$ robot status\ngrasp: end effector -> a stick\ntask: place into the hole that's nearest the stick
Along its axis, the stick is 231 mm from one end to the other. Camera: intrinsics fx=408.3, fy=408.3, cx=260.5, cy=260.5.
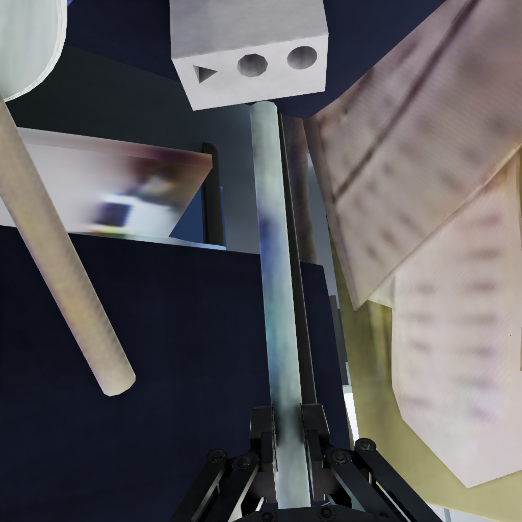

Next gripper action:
Tilt the stick's rear end 7° toward the camera, pivoting on its leading end. Shift the stick 3 mm left and 5 mm toward the camera. Then slide it straight in.
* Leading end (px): [263, 108]
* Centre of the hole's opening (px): [252, 65]
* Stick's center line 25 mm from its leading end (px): [267, 157]
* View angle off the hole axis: 47°
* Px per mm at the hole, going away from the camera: 1.5
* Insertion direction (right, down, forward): [-0.09, -0.95, 0.29]
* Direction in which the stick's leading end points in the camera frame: [-0.07, -0.98, 0.18]

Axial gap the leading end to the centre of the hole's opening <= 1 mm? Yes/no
No
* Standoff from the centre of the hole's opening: 21 mm
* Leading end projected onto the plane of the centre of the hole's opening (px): [259, 72]
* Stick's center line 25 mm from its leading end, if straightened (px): [268, 153]
